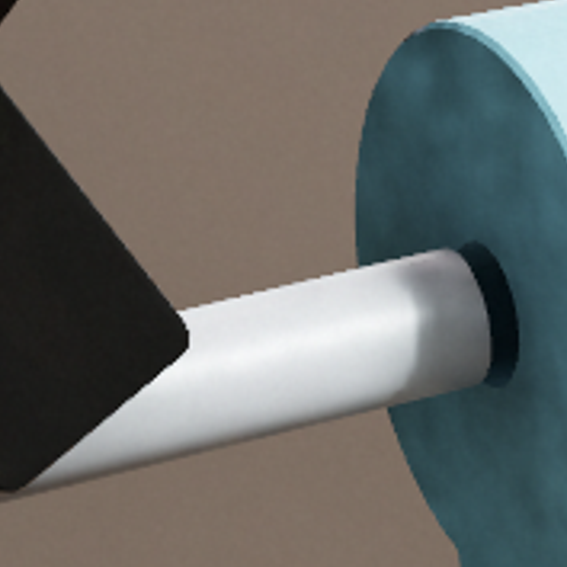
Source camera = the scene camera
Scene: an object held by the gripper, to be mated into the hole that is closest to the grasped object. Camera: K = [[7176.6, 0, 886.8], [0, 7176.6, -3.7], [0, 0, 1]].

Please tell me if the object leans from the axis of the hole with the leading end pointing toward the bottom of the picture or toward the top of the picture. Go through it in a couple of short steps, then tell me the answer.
Leading end at [463, 315]
20 mm back along its center line: [250, 367]
If it were straight, that would be at [254, 359]
The difference has a component of 7.5 px toward the bottom of the picture
At about 11.76 px/mm, that's 7.5 / 11.76 = 0.6 mm
Its tail end leans asin(0.6 / 20) = 2° that way, so its leading end points toward the top of the picture
Answer: up
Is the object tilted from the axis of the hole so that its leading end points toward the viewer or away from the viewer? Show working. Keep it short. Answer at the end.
Leading end at [463, 315]
20 mm back along its center line: [250, 367]
If it were straight, that would be at [254, 359]
The difference has a component of 6.3 px away from the viewer
At about 4.62 px/mm, that's 6.3 / 4.62 = 1.4 mm
Its tail end leans asin(1.4 / 20) = 4° that way, so its leading end points toward the viewer
Answer: toward
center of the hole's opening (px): [484, 314]
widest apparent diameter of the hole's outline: 149 px
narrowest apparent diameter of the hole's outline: 63 px
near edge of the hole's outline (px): [515, 308]
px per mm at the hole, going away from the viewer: 4.9
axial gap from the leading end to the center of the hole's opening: 2.1 mm
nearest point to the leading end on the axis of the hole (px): [462, 319]
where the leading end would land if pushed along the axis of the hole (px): [485, 311]
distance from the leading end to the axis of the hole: 0.5 mm
